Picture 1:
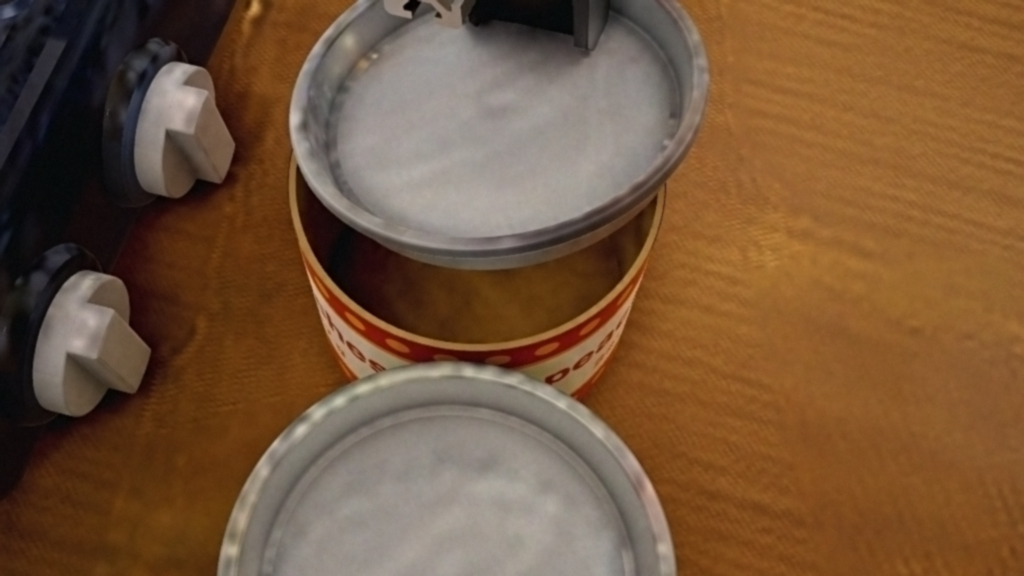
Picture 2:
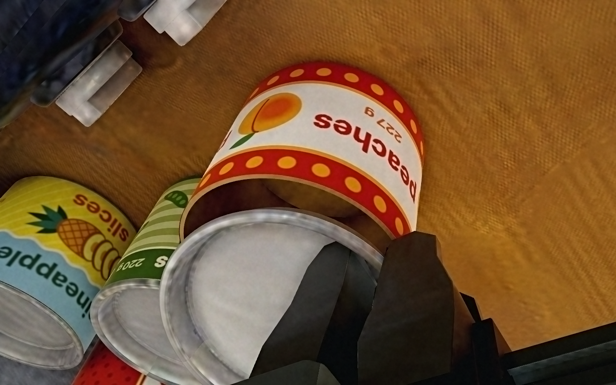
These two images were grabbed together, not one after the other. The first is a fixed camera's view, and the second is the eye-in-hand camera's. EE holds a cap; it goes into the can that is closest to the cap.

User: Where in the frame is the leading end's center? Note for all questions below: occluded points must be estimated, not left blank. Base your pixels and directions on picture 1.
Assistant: (503, 123)
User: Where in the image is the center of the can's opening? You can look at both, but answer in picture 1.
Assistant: (477, 175)
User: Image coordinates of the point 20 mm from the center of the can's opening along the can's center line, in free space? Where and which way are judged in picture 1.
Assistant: (478, 115)
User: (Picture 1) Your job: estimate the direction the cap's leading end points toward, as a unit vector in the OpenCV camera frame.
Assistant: [0.13, 0.58, 0.80]
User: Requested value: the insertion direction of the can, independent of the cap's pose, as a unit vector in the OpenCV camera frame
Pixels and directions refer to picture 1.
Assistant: [-0.03, 0.39, 0.92]
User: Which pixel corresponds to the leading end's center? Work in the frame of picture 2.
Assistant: (293, 309)
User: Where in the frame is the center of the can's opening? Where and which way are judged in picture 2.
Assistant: (290, 263)
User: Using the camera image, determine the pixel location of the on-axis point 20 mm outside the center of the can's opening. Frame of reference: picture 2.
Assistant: (270, 324)
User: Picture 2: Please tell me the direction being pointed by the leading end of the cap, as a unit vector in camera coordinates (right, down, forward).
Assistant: [0.23, -0.44, 0.87]
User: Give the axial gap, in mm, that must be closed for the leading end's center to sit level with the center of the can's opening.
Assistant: 14.0 mm
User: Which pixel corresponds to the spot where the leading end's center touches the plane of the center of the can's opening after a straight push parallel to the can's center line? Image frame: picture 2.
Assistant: (306, 267)
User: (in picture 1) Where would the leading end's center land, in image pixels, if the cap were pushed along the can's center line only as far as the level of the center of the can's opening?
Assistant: (501, 164)
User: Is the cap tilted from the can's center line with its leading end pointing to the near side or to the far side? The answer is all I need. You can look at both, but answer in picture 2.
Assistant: Far side
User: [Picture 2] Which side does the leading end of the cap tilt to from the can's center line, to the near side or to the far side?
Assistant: Far side
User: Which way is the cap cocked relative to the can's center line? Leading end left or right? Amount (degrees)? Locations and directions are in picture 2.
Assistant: 4 degrees right
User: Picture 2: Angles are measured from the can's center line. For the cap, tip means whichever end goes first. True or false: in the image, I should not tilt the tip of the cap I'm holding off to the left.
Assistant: False
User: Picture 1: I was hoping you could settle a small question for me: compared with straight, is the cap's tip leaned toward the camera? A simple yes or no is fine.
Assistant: Yes
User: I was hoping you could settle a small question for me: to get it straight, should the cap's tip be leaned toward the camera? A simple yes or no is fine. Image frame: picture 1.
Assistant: No
